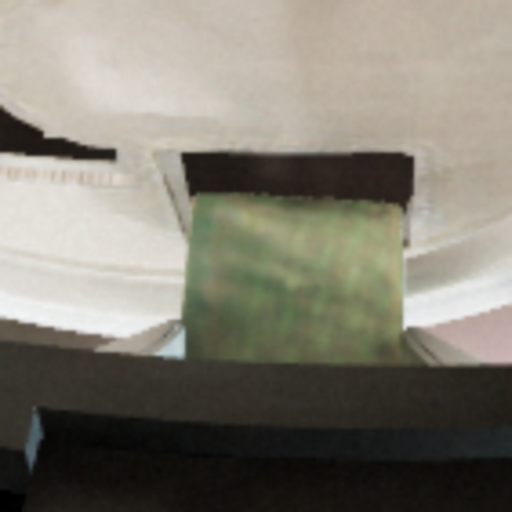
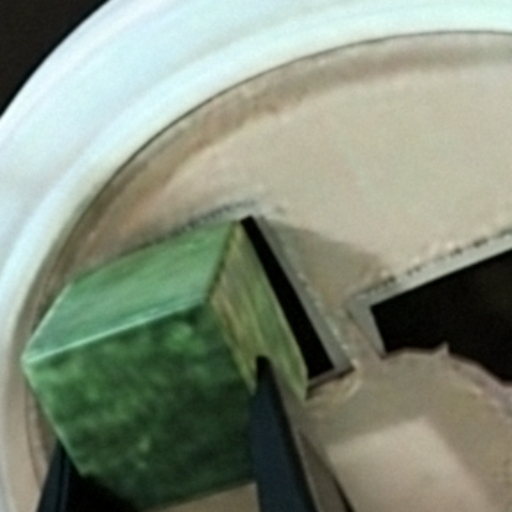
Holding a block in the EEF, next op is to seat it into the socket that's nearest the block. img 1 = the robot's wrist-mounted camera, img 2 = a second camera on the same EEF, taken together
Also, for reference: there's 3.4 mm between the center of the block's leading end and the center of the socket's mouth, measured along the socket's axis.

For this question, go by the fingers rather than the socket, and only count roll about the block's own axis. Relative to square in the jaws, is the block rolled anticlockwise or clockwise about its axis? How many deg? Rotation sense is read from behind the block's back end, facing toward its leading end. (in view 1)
Clockwise, 2 degrees

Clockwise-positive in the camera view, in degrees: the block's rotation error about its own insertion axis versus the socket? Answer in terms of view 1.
7°

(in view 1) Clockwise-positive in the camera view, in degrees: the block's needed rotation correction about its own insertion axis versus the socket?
-7°

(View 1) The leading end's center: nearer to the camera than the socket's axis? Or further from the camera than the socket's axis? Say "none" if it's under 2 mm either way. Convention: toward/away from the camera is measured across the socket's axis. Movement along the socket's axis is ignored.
Further

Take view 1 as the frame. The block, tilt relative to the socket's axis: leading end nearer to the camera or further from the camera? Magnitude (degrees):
0 degrees

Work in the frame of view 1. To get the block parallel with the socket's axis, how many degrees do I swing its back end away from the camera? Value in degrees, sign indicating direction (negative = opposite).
0

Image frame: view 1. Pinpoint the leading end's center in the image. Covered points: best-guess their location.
(293, 235)

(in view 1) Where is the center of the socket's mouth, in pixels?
(291, 205)

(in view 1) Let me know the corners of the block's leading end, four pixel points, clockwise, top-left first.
(192, 187), (404, 198), (381, 275), (196, 265)

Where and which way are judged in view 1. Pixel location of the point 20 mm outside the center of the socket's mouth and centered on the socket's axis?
(286, 327)

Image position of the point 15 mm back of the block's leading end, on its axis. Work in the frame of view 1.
(289, 326)

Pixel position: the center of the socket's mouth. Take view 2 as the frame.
(207, 332)

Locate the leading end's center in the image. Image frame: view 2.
(191, 323)

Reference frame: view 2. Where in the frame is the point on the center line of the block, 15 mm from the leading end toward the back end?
(174, 367)

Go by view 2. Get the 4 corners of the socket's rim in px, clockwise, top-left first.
(60, 293), (250, 195), (356, 371), (169, 454)

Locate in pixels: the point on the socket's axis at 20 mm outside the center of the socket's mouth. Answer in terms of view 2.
(186, 392)

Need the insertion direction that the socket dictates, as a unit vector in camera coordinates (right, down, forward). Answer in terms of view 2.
[0.14, -0.41, 0.90]

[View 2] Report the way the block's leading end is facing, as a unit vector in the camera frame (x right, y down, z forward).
[0.13, -0.41, 0.90]

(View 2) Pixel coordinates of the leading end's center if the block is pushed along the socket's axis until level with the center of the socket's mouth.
(195, 314)

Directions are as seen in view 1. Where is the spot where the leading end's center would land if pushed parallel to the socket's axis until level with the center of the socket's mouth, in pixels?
(294, 215)

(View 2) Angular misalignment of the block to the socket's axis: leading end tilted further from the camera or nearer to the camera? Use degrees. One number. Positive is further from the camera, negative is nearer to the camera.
0
